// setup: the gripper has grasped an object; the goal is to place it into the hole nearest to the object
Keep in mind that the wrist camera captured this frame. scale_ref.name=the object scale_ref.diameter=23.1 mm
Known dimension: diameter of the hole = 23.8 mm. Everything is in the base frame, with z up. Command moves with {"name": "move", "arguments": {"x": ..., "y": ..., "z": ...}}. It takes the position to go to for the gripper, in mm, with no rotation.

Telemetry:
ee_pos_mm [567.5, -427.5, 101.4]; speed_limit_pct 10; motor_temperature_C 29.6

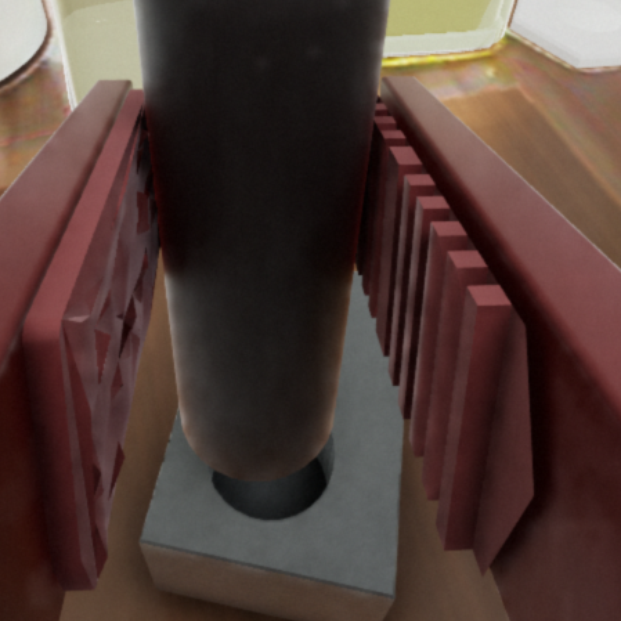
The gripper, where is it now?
[567.5, -427.5, 101.4]
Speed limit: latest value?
10%
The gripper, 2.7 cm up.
{"name": "move", "arguments": {"x": 567.5, "y": -427.5, "z": 128.4}}
